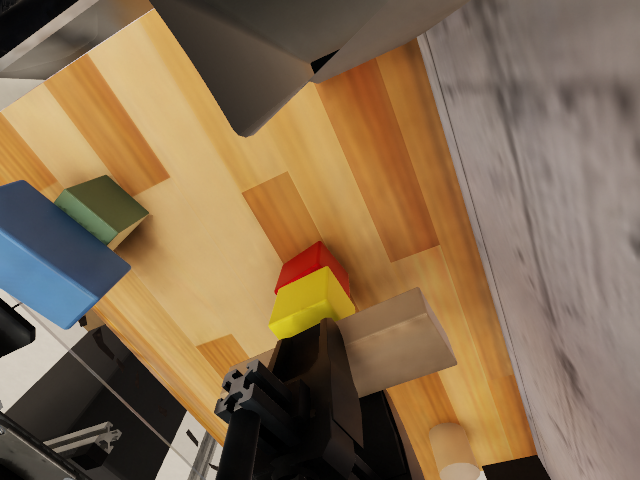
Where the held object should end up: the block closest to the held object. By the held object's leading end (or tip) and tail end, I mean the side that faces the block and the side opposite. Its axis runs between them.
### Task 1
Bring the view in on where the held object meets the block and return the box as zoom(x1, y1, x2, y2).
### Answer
zoom(200, 130, 510, 440)
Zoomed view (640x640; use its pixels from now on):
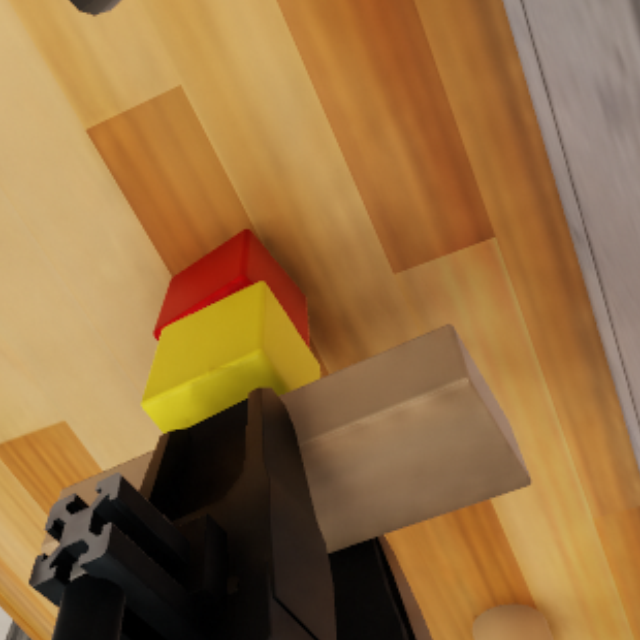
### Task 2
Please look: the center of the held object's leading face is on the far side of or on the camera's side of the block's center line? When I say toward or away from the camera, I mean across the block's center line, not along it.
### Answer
far side
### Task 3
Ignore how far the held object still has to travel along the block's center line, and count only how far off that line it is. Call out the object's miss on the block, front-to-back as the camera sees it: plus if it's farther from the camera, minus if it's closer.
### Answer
+2 mm
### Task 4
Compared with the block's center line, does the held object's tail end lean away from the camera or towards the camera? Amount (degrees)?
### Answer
4° away
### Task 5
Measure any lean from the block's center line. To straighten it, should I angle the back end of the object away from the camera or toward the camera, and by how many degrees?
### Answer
Toward the camera, 4 degrees
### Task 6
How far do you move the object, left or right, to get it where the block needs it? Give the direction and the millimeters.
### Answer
9 mm left
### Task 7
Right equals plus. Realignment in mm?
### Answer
-9 mm
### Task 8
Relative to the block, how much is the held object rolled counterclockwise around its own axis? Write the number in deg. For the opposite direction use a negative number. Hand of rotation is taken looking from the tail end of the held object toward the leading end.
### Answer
1
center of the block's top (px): (233, 428)
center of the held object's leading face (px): (273, 456)
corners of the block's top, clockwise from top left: (135, 407), (259, 349), (329, 449), (211, 497)
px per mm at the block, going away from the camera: 3.6
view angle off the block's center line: 43°
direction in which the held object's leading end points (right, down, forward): [0.03, -0.50, 0.86]
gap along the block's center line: 0.6 cm
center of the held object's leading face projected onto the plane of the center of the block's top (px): (273, 436)
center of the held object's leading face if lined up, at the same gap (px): (232, 448)
